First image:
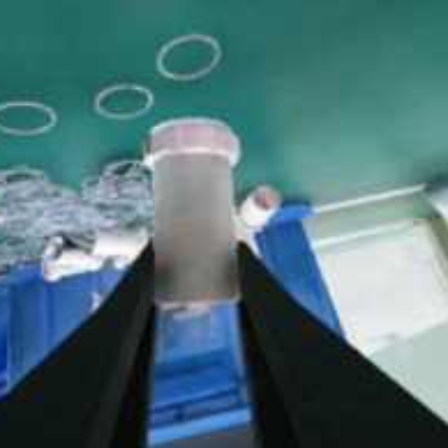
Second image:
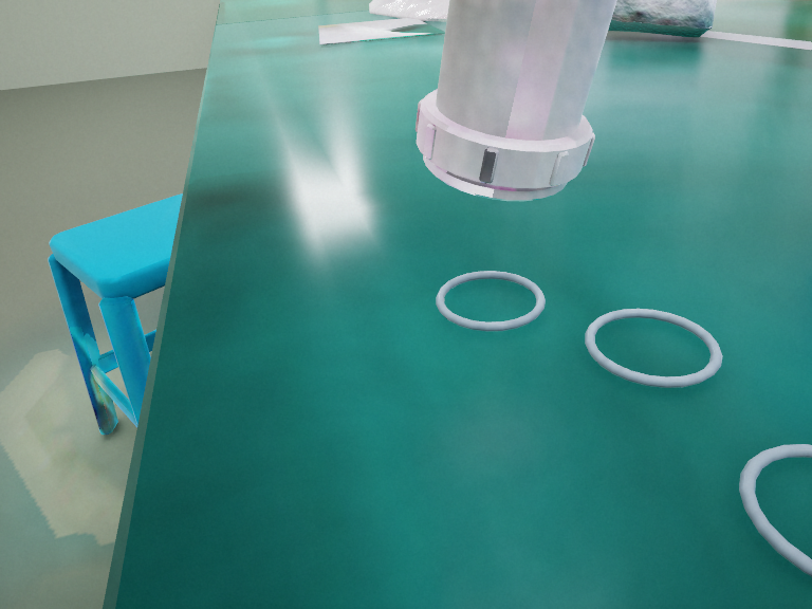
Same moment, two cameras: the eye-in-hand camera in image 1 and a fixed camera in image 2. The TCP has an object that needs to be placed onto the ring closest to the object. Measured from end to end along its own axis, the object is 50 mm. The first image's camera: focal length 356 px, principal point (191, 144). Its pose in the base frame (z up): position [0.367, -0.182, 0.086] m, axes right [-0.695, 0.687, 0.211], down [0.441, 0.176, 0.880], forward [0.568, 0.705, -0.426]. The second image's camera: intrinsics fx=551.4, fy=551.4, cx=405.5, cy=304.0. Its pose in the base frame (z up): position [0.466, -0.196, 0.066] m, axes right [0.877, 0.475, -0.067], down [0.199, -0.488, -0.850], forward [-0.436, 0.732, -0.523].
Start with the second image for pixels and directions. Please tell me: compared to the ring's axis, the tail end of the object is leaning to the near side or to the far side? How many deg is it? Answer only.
6° to the near side

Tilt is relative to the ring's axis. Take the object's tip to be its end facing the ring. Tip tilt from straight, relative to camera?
6° away from the camera.

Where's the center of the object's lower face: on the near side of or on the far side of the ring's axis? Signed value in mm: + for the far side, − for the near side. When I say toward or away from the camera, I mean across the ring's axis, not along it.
-6.5

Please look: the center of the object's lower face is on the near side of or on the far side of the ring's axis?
Near side

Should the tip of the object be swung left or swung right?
It should be swung right.

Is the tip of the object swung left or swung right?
It's swung left.

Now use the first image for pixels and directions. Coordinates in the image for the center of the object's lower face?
(190, 132)

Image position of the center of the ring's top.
(188, 59)

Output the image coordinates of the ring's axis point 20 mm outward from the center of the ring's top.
(200, 104)

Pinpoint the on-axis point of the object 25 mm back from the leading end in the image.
(193, 209)

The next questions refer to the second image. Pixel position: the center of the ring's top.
(489, 295)

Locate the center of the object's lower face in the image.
(494, 168)

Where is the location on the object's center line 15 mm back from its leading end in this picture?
(512, 84)

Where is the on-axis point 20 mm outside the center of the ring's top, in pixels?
(491, 211)

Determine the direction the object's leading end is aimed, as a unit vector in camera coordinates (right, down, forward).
[-0.10, 0.77, 0.62]

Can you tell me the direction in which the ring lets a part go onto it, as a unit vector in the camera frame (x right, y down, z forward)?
[0.07, 0.85, 0.52]

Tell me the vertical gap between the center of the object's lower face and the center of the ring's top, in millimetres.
31.3

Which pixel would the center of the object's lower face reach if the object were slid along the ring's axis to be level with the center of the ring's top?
(491, 311)

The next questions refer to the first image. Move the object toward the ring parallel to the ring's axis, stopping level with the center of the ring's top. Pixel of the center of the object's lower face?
(172, 58)

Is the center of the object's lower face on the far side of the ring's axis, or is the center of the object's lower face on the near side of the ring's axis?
Near side

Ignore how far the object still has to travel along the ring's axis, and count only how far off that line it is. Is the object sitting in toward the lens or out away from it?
in
